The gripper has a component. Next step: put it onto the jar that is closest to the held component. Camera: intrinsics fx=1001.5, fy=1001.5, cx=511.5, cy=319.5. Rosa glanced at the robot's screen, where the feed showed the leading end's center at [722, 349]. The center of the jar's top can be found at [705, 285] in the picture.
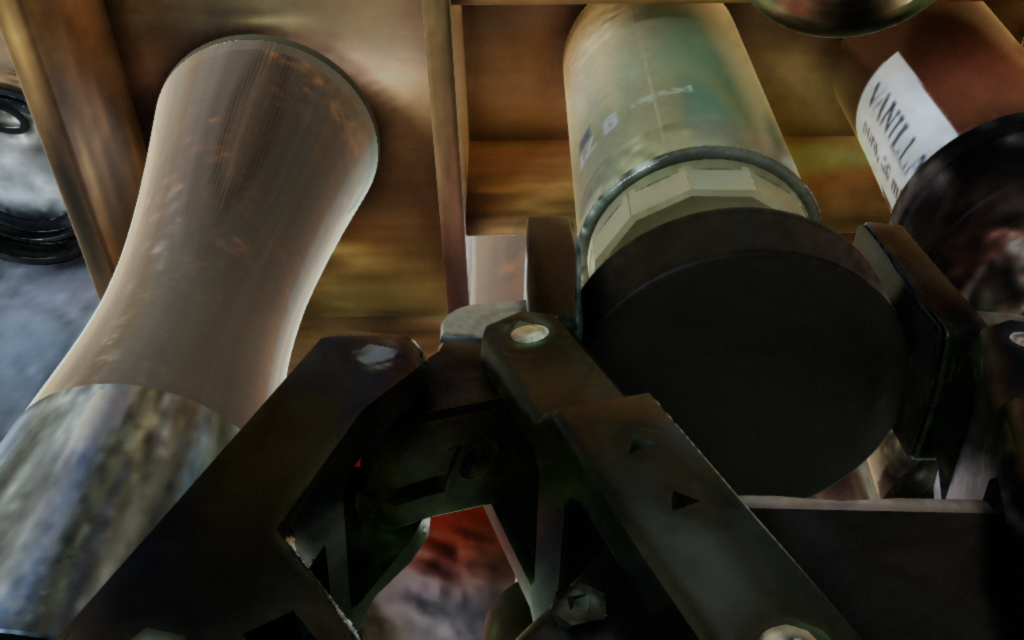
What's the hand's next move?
Tilt the component's back end 4° away from the camera, pivoting on its leading end. Shift the component 15 mm away from the camera. Then slide it straight on.
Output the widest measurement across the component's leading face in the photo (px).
331
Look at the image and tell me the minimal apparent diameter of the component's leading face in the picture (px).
256
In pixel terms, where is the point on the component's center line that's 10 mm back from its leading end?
[734, 390]
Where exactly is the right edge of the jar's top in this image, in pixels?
[823, 257]
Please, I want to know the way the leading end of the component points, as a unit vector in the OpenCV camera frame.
[0.00, -0.57, 0.82]
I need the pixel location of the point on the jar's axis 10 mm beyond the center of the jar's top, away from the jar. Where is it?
[714, 319]
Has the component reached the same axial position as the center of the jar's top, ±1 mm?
No
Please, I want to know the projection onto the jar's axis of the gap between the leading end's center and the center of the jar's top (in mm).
34
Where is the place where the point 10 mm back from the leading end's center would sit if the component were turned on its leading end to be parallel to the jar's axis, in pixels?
[732, 394]
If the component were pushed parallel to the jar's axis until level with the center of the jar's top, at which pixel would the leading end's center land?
[691, 224]
